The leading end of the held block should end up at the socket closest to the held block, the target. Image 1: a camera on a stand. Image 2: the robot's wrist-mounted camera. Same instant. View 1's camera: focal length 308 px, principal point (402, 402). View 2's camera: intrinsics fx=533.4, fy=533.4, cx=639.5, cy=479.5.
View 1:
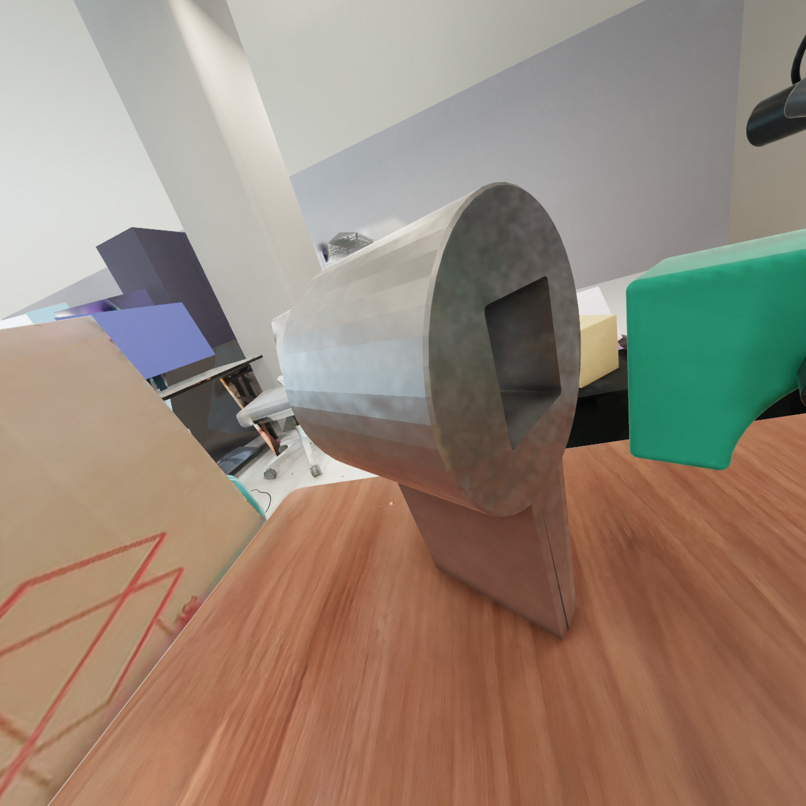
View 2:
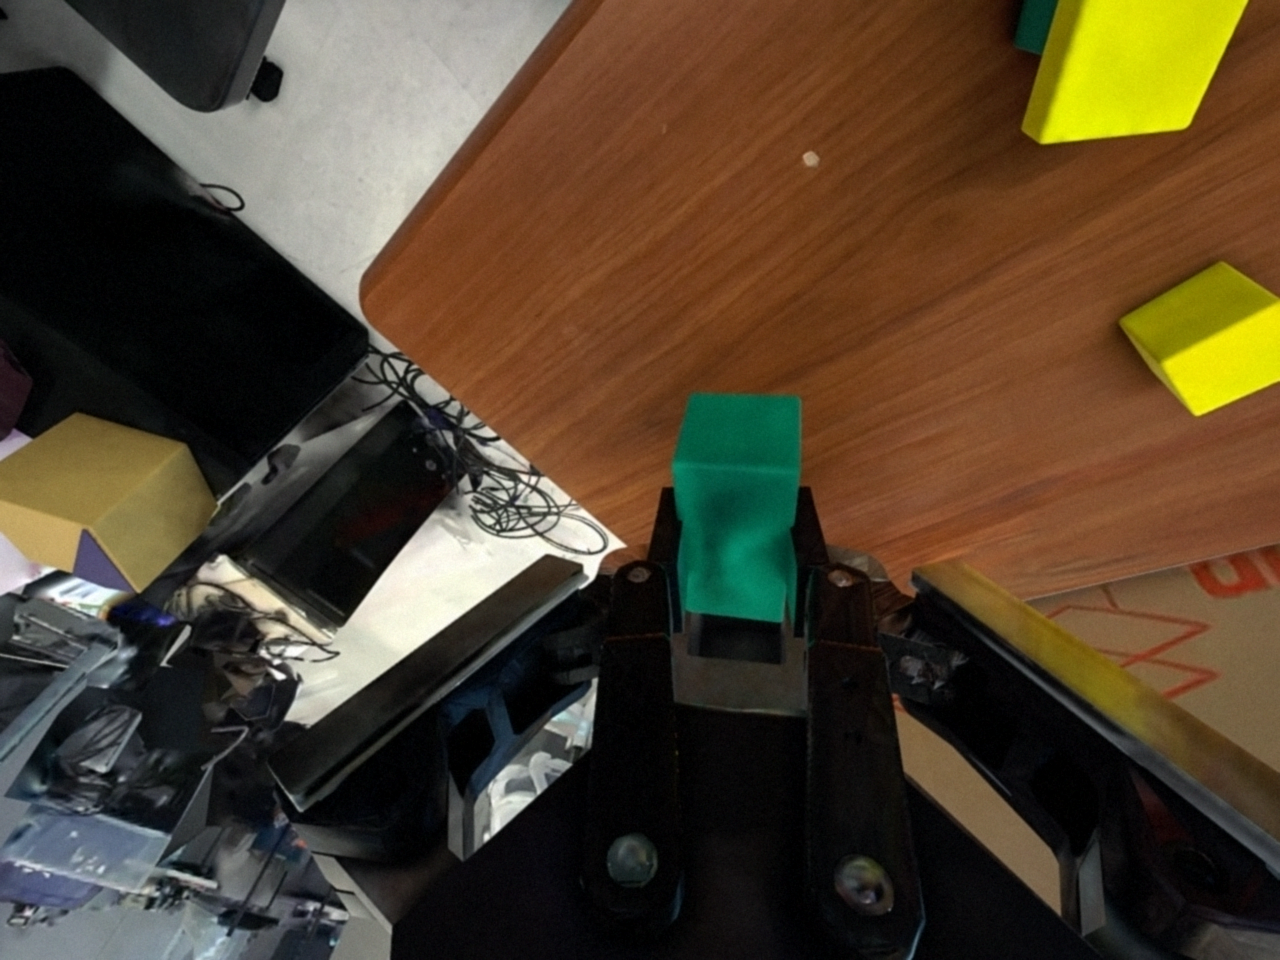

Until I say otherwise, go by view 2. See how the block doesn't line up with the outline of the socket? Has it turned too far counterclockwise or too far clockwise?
clockwise
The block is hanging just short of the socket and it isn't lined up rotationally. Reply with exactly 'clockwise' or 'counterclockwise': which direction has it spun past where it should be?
clockwise
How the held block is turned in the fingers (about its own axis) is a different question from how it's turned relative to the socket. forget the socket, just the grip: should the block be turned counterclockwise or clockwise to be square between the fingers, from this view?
counterclockwise
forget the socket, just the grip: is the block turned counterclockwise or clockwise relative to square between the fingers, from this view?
clockwise
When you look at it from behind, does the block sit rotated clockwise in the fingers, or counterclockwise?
clockwise
